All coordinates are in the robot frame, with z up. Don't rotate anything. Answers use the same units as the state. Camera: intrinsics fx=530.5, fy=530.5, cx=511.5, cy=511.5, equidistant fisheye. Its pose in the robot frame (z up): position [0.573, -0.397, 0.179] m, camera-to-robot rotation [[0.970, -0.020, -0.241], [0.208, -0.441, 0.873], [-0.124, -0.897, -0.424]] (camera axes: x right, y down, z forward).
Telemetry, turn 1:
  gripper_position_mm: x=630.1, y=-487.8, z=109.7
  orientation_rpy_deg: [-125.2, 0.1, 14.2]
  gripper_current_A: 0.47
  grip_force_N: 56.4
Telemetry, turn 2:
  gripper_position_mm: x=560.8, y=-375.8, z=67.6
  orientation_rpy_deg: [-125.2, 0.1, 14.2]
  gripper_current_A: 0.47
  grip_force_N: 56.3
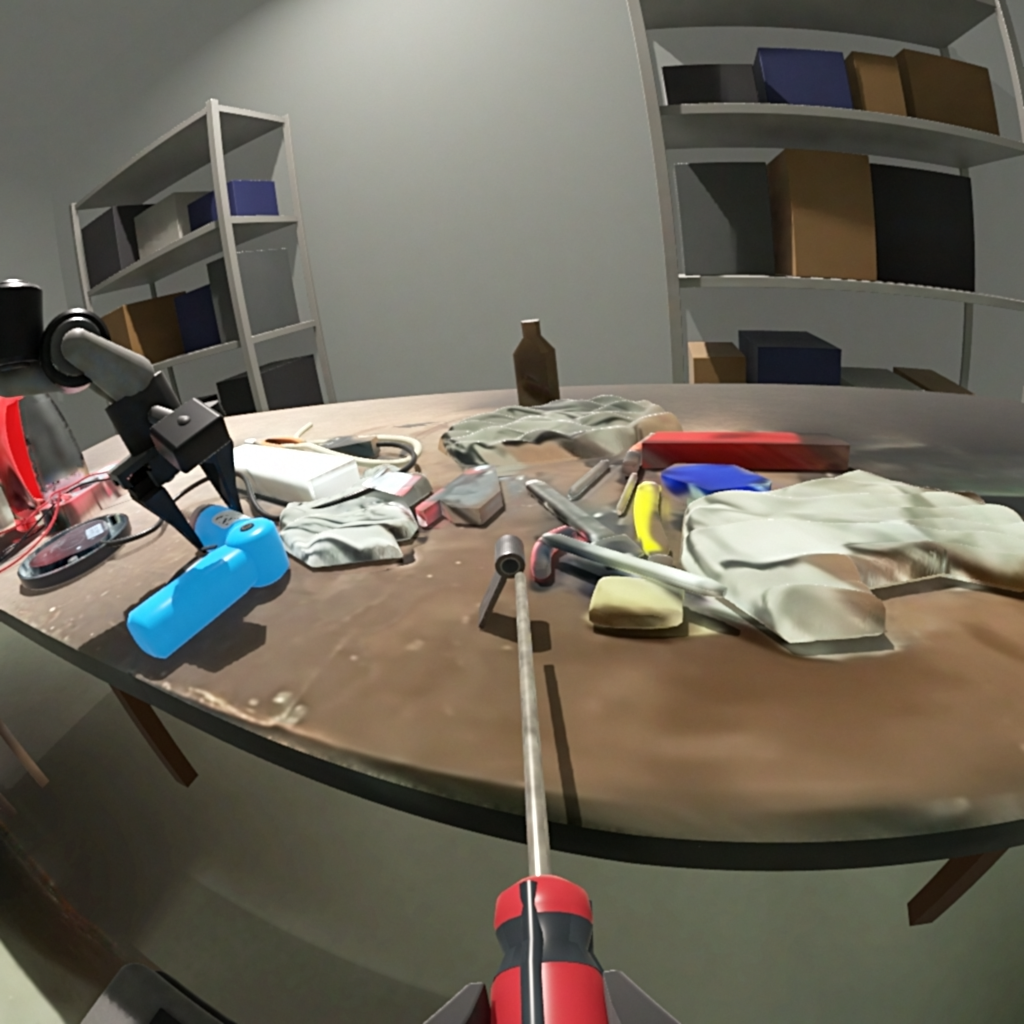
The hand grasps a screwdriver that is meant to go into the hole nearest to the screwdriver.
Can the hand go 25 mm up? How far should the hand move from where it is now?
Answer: x=0.0, y=0.0, z=25.0

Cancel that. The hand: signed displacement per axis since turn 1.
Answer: x=-69.3, y=112.0, z=-42.1
